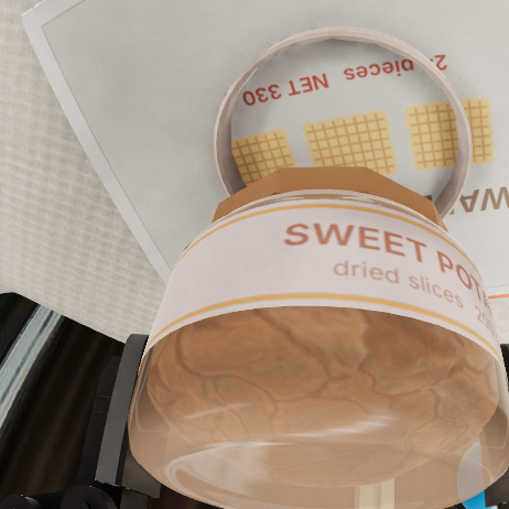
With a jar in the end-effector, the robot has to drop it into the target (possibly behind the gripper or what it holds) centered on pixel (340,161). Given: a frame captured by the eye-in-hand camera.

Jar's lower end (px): (327, 274)
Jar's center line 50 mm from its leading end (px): (320, 439)
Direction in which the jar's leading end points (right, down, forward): [0.03, -0.75, 0.66]
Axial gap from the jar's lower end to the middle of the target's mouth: 28.3 mm
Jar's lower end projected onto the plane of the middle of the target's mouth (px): (335, 220)

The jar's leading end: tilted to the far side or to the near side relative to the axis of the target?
Near side

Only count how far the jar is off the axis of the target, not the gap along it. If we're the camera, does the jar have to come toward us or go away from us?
toward us

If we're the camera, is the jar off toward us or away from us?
away from us

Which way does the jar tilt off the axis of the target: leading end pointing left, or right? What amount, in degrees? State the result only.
Left, 4.4 deg

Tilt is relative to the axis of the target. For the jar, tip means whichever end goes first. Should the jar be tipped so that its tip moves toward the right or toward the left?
Its tip should move toward the right.
